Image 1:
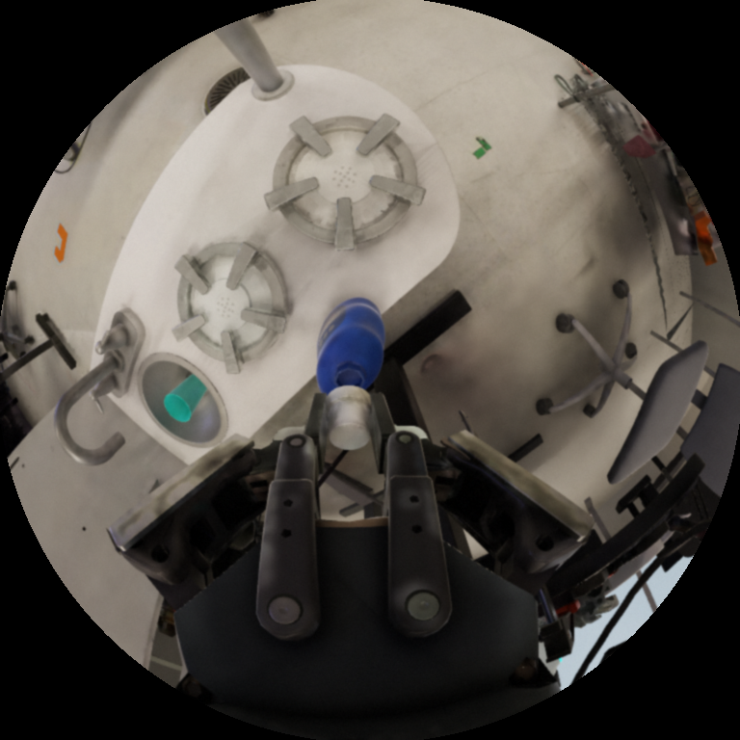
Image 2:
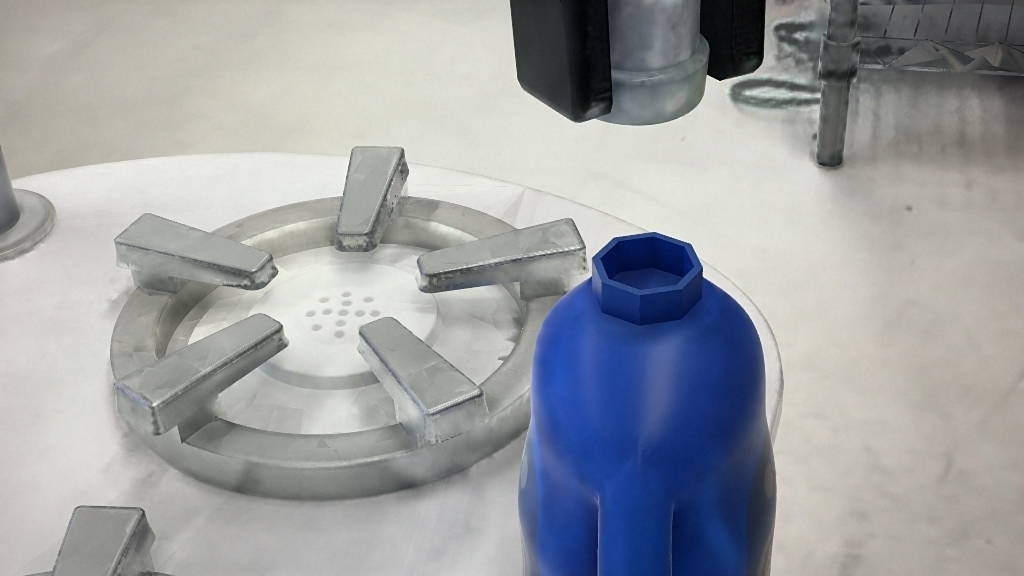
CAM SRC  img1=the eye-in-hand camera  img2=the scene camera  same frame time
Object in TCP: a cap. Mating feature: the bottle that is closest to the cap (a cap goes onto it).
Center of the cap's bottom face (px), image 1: [348, 403]
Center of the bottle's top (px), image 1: [349, 381]
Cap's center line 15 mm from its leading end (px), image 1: [349, 424]
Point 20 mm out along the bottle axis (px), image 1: [349, 399]
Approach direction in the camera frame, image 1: [-0.06, -0.48, 0.88]
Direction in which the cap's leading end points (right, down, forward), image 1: [-0.07, -0.58, 0.81]
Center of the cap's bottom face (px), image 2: [630, 86]
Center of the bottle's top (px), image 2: [646, 261]
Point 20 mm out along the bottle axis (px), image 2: [647, 164]
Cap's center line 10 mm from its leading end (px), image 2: [635, 34]
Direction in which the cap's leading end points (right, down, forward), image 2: [-0.02, 0.76, 0.65]
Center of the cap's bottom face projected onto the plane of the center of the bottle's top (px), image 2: [630, 246]
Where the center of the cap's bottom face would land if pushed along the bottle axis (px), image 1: [349, 373]
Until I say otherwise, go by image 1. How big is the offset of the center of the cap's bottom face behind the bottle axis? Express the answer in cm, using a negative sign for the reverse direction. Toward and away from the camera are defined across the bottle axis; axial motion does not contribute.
-0.57
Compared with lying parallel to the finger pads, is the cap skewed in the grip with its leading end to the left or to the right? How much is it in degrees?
1 degree right
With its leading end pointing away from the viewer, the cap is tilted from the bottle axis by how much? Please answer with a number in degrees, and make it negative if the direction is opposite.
-7
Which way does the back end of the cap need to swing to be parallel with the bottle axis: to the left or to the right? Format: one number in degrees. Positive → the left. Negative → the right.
1
